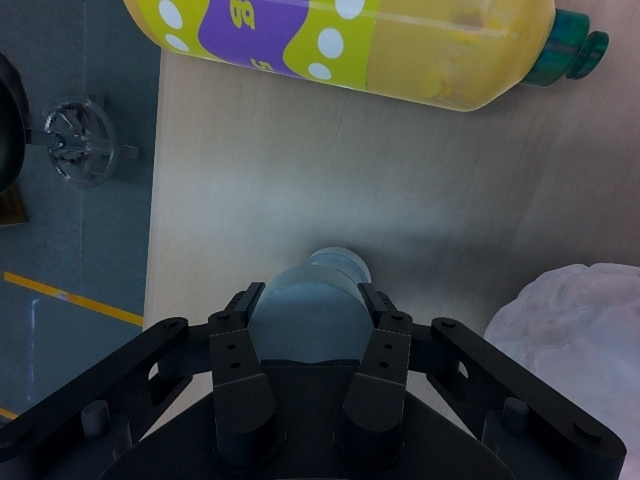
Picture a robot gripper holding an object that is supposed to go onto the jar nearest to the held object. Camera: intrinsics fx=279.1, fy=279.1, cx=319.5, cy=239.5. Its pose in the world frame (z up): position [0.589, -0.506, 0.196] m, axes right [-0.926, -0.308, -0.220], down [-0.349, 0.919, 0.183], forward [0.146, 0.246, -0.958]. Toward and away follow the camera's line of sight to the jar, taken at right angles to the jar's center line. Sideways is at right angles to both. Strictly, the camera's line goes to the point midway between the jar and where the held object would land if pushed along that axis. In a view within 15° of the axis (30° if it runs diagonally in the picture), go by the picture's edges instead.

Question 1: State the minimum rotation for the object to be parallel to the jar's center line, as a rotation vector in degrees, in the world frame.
[-3, 14, 0]
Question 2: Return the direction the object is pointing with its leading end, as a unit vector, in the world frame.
[0.24, 0.05, -0.97]
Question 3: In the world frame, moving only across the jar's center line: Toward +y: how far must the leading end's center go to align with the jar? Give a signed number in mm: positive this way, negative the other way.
5.3
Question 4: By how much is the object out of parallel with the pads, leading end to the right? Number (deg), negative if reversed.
0
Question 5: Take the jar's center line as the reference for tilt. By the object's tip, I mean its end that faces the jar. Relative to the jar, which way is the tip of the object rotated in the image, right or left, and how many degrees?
Left, 13 degrees
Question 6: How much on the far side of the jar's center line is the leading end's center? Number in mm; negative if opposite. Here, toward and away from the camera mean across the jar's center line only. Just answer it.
-5.0
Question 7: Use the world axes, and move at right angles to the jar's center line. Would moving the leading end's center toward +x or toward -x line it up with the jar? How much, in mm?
-x, 2.0 mm
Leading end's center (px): [311, 316]
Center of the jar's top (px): [325, 301]
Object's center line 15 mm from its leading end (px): [311, 333]
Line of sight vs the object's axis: 28°
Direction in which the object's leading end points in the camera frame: [-0.02, -0.21, 0.98]
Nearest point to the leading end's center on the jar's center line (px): [311, 327]
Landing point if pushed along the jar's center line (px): [324, 292]
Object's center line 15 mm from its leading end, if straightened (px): [302, 331]
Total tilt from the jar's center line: 14°
